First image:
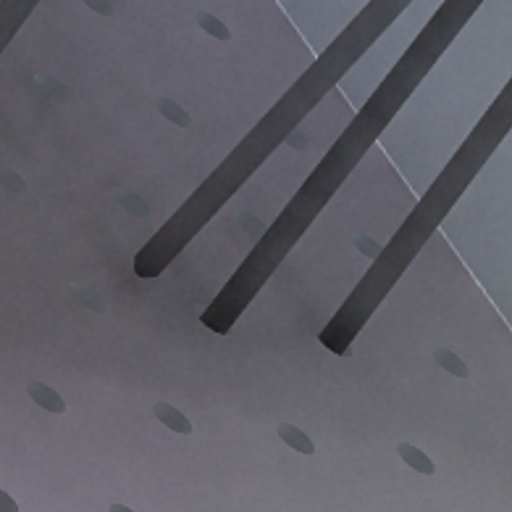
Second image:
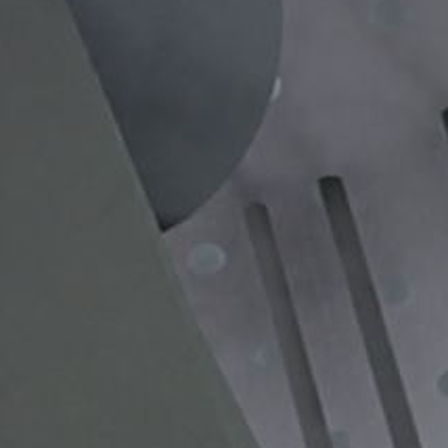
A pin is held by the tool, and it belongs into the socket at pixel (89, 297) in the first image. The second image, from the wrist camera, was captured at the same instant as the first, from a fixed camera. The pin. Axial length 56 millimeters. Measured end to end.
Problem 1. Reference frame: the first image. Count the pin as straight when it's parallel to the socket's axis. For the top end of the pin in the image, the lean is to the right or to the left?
right

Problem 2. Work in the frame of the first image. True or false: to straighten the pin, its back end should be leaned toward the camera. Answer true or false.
false

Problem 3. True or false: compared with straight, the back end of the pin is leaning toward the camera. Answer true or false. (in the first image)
true

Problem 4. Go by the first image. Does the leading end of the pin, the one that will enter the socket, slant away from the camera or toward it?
away

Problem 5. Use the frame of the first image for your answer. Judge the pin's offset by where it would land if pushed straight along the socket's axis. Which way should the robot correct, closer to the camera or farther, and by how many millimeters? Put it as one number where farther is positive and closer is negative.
-5 mm

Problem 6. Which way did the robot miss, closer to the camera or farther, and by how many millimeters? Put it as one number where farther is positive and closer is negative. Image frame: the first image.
+5 mm

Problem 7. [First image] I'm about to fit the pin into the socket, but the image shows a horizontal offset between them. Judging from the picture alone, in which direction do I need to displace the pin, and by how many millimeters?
Left, 1 mm.

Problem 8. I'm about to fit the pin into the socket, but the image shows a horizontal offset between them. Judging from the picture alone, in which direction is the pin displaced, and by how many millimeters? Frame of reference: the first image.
Right, 1 mm.

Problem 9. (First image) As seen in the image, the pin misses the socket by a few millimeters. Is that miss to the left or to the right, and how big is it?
To the right, 1 mm
